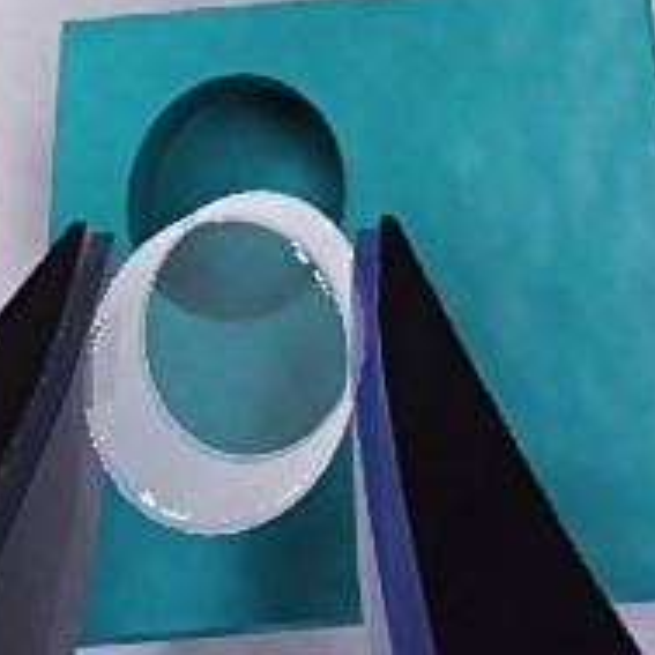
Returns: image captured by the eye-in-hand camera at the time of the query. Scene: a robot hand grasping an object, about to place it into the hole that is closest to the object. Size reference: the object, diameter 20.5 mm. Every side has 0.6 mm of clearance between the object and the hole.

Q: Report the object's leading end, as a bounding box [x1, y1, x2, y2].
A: [137, 192, 369, 463]
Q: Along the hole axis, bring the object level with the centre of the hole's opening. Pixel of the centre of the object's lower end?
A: [268, 321]
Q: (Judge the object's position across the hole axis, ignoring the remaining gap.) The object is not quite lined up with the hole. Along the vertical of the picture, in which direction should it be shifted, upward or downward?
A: Upward
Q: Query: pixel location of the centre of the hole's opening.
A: [235, 192]
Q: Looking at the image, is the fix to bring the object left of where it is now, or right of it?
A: The fix is to bring it left.
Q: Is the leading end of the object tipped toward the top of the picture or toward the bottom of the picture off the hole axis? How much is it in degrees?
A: up, 5 degrees
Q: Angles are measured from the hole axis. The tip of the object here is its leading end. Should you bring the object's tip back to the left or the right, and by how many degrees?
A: The right, 4°
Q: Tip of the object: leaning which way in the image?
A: Left
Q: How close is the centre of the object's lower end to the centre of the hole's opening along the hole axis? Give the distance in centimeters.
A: Unclear from nearly end-on: roughly 0 to 1.4 cm. A side view would help.
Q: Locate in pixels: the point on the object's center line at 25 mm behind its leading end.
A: [219, 366]
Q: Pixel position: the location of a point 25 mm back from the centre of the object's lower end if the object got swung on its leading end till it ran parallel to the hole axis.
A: [195, 327]
